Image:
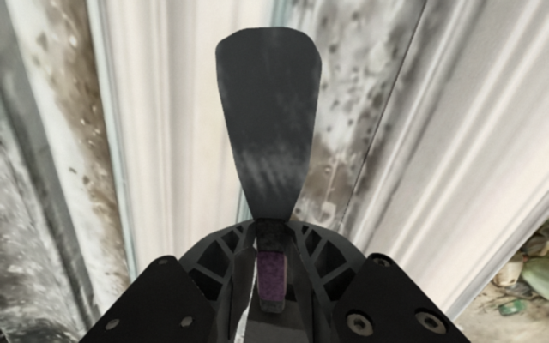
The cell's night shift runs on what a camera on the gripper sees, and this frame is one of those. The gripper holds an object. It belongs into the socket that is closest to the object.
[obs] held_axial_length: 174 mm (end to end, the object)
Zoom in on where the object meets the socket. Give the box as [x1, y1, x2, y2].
[200, 203, 340, 343]
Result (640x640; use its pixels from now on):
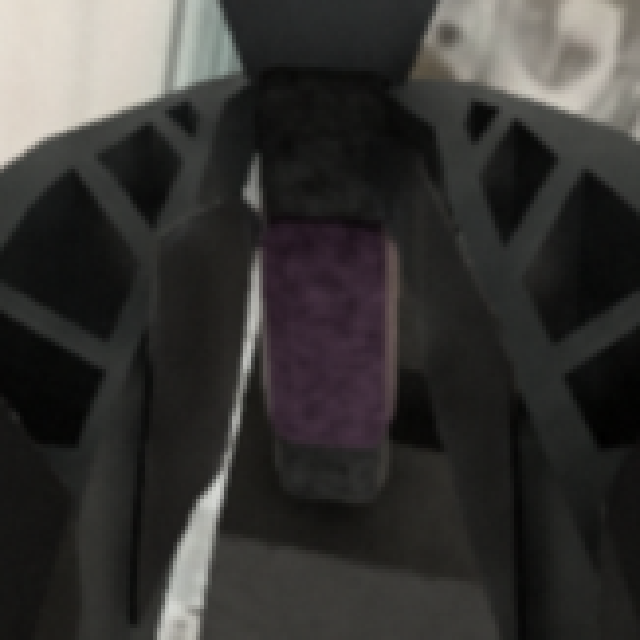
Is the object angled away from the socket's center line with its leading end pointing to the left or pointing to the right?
Right
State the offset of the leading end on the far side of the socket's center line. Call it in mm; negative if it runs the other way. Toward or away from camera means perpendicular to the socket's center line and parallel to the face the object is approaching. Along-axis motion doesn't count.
-20
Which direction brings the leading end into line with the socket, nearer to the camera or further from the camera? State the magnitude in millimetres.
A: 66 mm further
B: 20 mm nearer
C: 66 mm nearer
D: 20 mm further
D
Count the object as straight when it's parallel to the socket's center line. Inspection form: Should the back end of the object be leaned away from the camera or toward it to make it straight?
The back end should be leaned 3° away from the camera.
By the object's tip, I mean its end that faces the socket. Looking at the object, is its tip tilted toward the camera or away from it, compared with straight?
away
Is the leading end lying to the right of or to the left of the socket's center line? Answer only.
Left
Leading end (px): (332, 472)
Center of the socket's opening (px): (426, 408)
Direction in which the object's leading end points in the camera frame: [0.01, 0.92, 0.39]
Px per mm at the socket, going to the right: 5.6
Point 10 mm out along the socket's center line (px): (437, 371)
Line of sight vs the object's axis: 31 deg
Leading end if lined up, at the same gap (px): (429, 396)
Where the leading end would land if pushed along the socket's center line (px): (329, 484)
